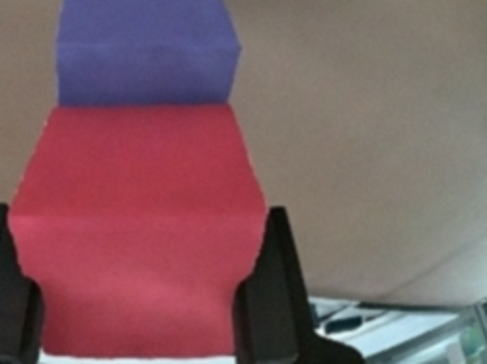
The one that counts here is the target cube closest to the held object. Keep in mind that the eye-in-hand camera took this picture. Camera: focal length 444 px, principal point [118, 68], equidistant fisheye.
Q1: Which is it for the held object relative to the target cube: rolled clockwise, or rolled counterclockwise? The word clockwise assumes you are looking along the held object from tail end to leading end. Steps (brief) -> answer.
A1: Across its leading end, its midline runs from [60, 174] to [223, 174]
Matched to the target cube, that would run from [60, 168] to [222, 180]
So it's rolled about 5° counterclockwise
Final answer: counterclockwise
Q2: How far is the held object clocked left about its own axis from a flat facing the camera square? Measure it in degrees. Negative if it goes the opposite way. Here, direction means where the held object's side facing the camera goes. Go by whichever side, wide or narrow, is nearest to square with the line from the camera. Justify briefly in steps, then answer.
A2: Across its leading end, its midline runs from [60, 174] to [223, 174]
Square to the camera, that would run from [60, 172] to [223, 176]
So it's rolled about 2° left
Final answer: 2
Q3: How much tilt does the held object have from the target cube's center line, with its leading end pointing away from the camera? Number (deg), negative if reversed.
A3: 17
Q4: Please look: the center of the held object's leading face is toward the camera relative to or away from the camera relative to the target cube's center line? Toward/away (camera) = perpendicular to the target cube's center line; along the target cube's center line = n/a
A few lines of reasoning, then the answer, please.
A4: Leading end at [142, 175], target cube at [142, 114]
Gap along the axis ≈ 10.2 mm
Pushed straight on, it lands at [140, 154]
Its miss has a component of 39.6 px away from the camera
Scale that way ≈ 1.85 px/mm
Offset = 39.6 / 1.85 = 21.4 mm
Final answer: away
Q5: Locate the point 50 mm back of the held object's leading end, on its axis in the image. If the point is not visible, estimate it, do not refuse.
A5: [138, 280]
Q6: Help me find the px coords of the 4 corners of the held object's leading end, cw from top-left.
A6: [52, 103], [230, 102], [216, 232], [68, 232]
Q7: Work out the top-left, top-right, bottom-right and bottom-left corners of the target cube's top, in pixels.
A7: [53, 39], [244, 47], [208, 169], [60, 166]
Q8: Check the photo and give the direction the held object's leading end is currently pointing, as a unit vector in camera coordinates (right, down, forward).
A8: [0.06, -0.38, 0.92]
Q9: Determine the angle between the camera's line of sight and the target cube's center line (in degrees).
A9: 45°
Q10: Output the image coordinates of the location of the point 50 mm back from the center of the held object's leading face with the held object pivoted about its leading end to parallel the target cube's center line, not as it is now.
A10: [148, 304]
